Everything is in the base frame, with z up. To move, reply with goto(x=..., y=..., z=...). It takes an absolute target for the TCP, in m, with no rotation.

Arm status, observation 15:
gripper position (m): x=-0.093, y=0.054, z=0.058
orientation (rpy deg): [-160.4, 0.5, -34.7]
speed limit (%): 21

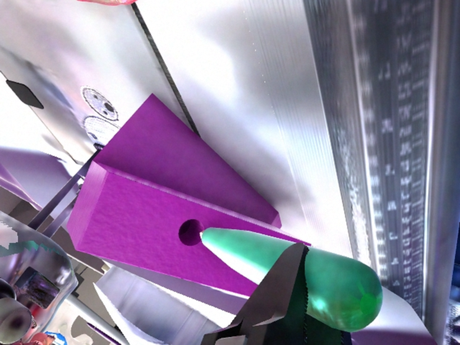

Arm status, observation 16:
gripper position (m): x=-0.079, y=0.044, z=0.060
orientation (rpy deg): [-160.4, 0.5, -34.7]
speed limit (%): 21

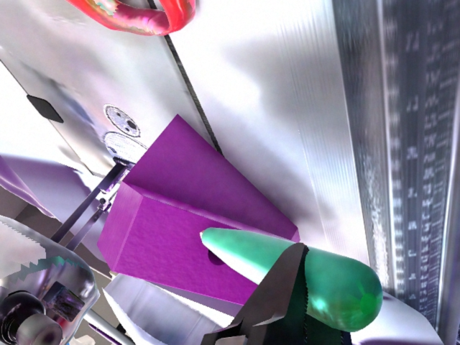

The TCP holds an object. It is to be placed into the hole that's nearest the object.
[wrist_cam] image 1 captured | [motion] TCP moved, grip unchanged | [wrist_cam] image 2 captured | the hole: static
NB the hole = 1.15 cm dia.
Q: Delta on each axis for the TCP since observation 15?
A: x=0.014, y=-0.010, z=0.002
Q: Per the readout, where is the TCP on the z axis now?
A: 0.060
